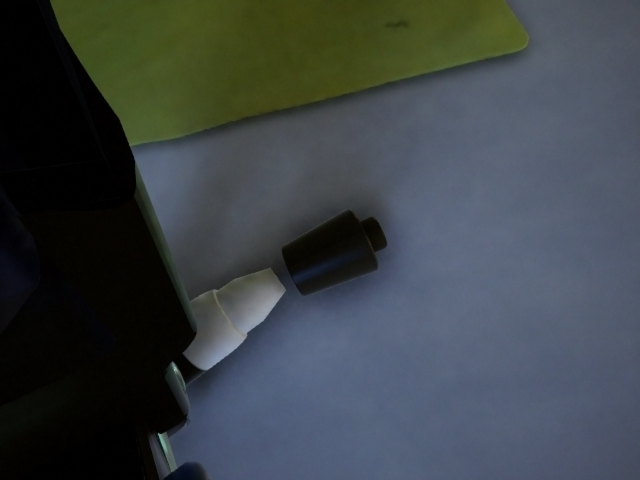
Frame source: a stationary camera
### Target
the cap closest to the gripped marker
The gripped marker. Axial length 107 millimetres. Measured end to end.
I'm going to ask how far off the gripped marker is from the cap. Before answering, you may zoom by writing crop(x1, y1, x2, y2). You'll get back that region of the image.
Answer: crop(160, 170, 360, 370)
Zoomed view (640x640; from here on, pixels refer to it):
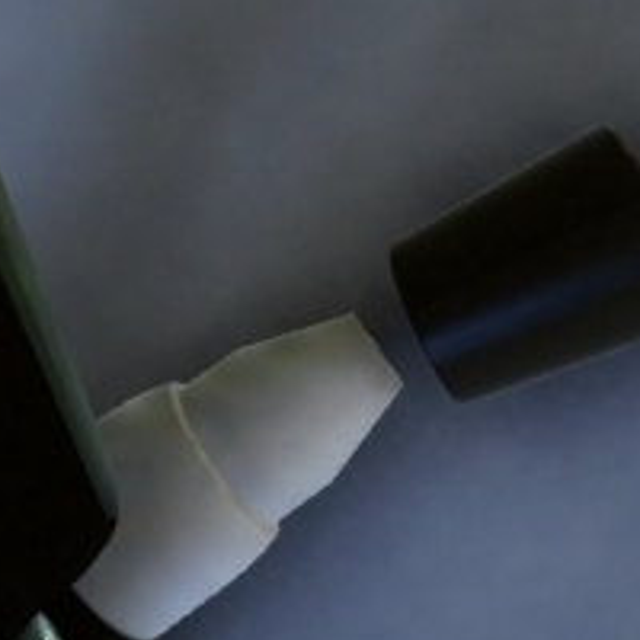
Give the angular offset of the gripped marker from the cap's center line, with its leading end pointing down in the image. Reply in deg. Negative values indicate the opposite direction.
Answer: -11
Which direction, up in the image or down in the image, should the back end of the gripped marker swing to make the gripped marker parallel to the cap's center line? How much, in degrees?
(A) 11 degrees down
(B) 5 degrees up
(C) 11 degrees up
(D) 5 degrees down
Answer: C
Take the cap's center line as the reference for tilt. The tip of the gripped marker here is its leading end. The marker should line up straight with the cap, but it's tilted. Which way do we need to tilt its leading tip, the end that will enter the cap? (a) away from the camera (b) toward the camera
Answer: b
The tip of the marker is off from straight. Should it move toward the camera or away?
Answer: toward
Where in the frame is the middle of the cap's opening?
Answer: [427, 324]
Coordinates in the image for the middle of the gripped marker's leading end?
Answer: [378, 348]
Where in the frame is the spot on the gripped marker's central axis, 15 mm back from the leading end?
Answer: [237, 449]
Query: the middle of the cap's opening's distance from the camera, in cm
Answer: 8.2 cm
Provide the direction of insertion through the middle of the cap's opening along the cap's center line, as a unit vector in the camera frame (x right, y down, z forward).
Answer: [0.91, -0.42, -0.01]
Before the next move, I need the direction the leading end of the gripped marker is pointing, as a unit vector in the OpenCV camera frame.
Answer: [0.80, -0.56, 0.19]
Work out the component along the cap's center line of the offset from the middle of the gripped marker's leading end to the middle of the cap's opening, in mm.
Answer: 5.0
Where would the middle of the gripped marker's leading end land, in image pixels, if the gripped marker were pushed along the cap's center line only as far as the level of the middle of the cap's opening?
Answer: [427, 326]
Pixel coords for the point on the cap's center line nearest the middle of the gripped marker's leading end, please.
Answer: [377, 347]
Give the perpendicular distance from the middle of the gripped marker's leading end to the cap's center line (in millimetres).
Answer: 0.2
